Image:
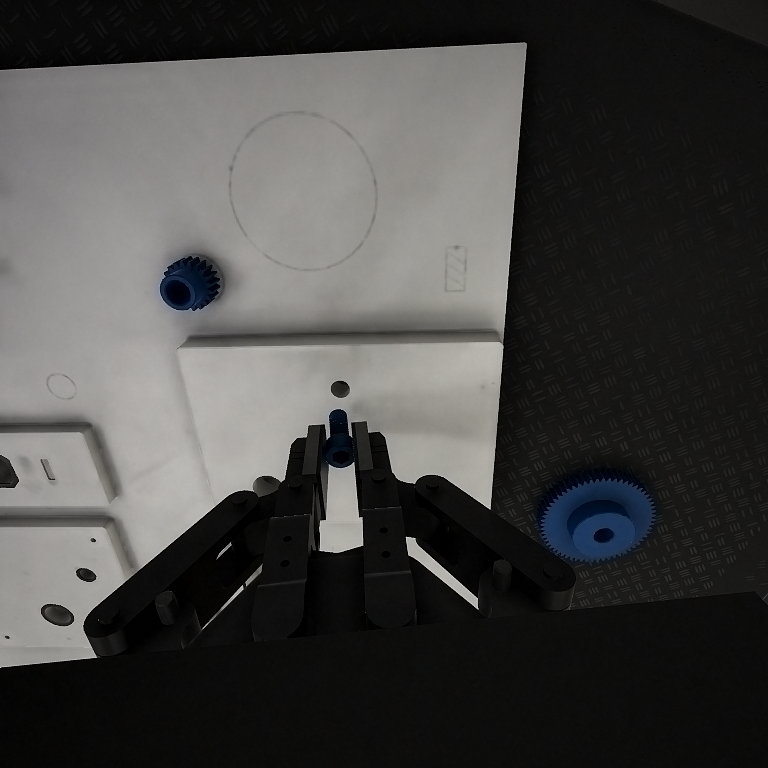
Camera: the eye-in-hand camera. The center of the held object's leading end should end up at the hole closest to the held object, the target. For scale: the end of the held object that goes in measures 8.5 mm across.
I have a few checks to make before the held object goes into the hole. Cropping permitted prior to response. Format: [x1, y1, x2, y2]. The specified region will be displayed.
[290, 360, 400, 470]
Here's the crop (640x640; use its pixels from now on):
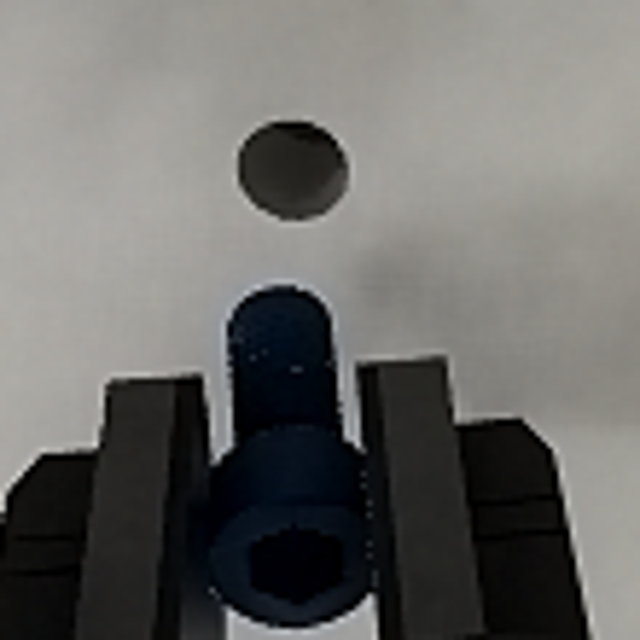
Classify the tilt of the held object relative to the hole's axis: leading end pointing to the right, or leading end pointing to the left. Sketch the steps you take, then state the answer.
Leading end at (279, 323)
20 mm back along its center line: (290, 486)
If it were straight, that would be at (244, 461)
The difference has a component of 51.2 px to the right
At about 13.58 px/mm, that's 51.2 / 13.58 = 3.8 mm
Its tail end leans asin(3.8 / 20) = 11° that way, so its leading end points to the left
So: Left
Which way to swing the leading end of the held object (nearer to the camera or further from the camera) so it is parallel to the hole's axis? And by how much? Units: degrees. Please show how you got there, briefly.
Leading end at (279, 323)
20 mm back along its center line: (290, 486)
If it were straight, that would be at (244, 461)
The difference has a component of 16.6 px further from the camera
At about 11.28 px/mm, that's 16.6 / 11.28 = 1.5 mm
Its tail end leans asin(1.5 / 20) = 4° that way, so its leading end points nearer to the camera
So: Further, 4°
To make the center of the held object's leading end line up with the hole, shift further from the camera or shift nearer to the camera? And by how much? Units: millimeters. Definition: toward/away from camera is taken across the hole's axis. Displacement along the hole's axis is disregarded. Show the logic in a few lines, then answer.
Leading end at (279, 323), hole at (292, 171)
Gap along the axis ≈ 9.5 mm
Pushed straight in, it lands at (293, 265)
Its miss has a component of 90.8 px further from the camera
Scale that way ≈ 10.61 px/mm
Offset = 90.8 / 10.61 = 8.6 mm
So: Nearer, 8.6 mm
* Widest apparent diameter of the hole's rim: 110 px
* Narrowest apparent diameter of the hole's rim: 97 px
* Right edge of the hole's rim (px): (346, 185)
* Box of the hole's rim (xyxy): [238, 121, 347, 220]
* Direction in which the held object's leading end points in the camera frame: [-0.12, -0.55, 0.83]
